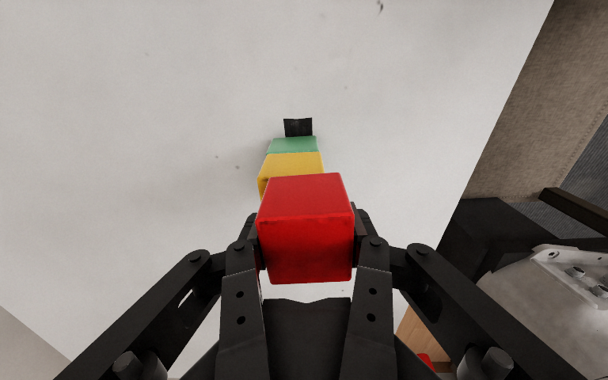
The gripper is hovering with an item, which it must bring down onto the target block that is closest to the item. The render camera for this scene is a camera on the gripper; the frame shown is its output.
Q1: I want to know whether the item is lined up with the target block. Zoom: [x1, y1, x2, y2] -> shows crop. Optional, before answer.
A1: [200, 100, 390, 290]
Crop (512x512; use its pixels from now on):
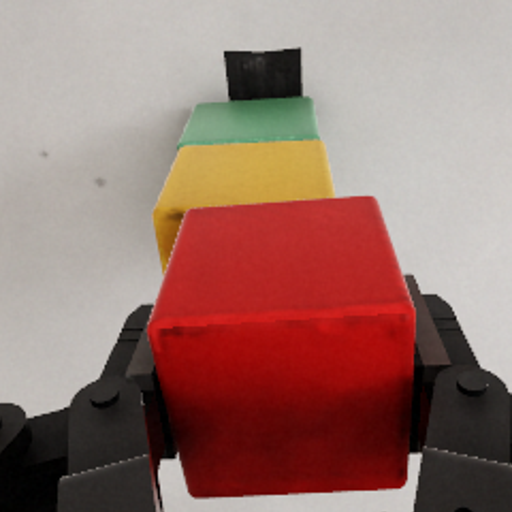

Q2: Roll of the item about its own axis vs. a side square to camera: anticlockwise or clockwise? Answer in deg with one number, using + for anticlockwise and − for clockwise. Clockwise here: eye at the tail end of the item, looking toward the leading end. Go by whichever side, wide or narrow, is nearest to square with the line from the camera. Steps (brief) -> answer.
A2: Across its leading end, its midline runs from [199, 285] to [376, 274]
Square to the camera, that would run from [199, 280] to [375, 278]
So it's rolled about 4° anticlockwise
=> 4

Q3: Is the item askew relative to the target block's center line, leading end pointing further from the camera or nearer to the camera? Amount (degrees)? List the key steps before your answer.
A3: If it were straight, the item would be seen about 34° from end-on
It's seen about 34° from end-on
Its tail end leans 34 - 34 = 0°
=> 0°

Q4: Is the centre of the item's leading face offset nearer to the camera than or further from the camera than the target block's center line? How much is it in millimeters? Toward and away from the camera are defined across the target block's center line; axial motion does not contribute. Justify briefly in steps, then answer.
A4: Leading end at [287, 279], target block at [250, 286]
Gap along the axis ≈ 2.2 mm
Pushed straight on, it lands at [287, 275]
Its miss has a component of 12.1 px nearer to the camera
Scale that way ≈ 3.1 px/mm
Offset = 12.1 / 3.1 = 3.9 mm
=> nearer, 3.9 mm

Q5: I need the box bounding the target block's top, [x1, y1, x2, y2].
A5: [150, 204, 337, 355]

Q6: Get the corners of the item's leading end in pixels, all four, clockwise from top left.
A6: [184, 205], [376, 191], [375, 343], [212, 353]

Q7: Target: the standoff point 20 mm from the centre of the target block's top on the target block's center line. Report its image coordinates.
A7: [246, 334]

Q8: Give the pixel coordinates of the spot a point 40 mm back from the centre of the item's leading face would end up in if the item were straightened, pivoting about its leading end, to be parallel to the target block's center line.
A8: [289, 392]
